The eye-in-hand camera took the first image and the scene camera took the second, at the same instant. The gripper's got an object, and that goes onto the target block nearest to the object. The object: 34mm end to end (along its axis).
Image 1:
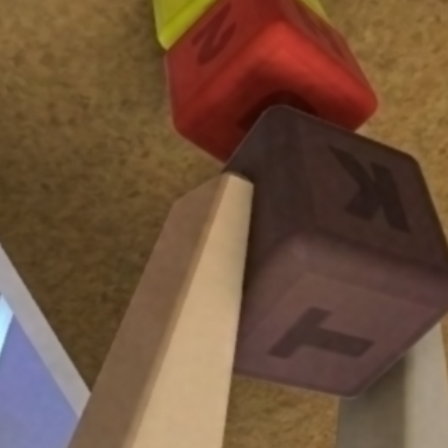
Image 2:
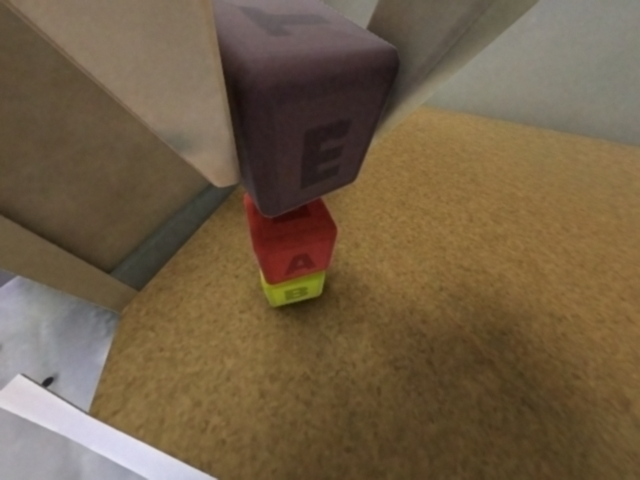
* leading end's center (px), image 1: (301, 183)
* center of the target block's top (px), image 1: (281, 121)
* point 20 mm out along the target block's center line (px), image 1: (301, 178)
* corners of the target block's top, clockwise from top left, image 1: (174, 132), (282, 26), (382, 110), (280, 202)
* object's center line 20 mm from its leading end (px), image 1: (316, 265)
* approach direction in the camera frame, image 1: [-0.22, -0.53, 0.82]
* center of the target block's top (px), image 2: (288, 208)
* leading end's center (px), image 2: (289, 168)
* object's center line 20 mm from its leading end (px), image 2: (288, 103)
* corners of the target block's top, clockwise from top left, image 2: (243, 190), (312, 179), (338, 228), (255, 248)
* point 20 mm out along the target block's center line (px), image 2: (284, 165)
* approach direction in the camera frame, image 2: [-0.07, 0.59, 0.80]
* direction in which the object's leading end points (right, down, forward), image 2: [-0.13, 0.48, 0.86]
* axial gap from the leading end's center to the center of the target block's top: 20 mm
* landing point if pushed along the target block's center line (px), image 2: (291, 209)
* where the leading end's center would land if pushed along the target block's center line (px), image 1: (282, 127)
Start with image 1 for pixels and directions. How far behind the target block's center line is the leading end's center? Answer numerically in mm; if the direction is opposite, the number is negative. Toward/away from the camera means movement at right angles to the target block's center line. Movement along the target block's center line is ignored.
2
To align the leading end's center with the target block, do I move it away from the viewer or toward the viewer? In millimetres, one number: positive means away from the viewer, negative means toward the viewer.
-2
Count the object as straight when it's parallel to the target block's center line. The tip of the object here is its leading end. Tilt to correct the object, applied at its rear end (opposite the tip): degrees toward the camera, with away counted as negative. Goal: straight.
5°
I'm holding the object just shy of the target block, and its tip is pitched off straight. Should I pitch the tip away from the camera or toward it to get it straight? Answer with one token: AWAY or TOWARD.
AWAY
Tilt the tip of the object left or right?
Left
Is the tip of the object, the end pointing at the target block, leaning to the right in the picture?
Yes
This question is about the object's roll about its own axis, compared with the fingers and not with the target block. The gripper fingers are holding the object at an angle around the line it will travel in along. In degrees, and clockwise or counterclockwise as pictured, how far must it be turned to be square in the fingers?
6 degrees, clockwise
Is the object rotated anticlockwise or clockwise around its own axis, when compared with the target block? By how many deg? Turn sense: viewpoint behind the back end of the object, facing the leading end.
15° anticlockwise
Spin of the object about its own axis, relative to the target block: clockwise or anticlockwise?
anticlockwise
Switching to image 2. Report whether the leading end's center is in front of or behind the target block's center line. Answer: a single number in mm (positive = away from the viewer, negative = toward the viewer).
-1
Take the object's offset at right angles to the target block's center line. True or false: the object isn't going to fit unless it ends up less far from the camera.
False
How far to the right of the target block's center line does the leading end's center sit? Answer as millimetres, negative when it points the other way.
1
